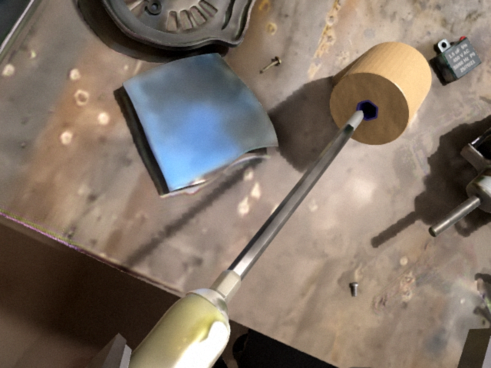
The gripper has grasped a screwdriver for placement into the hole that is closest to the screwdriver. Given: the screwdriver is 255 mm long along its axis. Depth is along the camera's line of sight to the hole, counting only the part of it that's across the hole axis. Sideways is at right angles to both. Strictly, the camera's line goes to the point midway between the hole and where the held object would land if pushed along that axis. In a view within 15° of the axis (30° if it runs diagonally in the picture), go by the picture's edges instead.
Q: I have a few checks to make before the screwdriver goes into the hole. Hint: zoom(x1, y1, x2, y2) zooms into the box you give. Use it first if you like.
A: zoom(310, 60, 410, 160)
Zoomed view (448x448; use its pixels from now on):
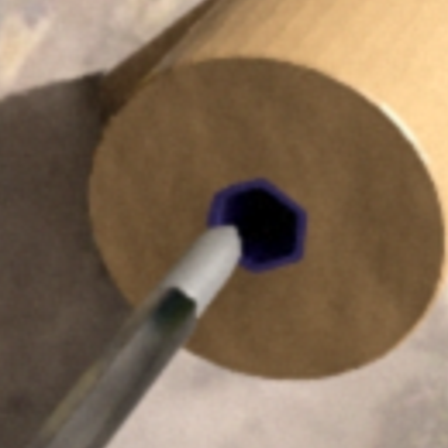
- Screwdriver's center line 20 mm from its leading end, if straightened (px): [171, 308]
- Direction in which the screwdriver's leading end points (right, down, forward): [0.54, -0.58, 0.61]
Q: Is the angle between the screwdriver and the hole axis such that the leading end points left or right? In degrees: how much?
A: 0°
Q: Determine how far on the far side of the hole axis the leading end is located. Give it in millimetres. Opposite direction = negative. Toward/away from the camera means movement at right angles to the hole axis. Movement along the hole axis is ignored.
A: -2.6
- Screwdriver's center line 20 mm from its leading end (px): [172, 307]
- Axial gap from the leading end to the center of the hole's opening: 7.5 mm
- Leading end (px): [232, 230]
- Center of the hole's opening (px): [258, 226]
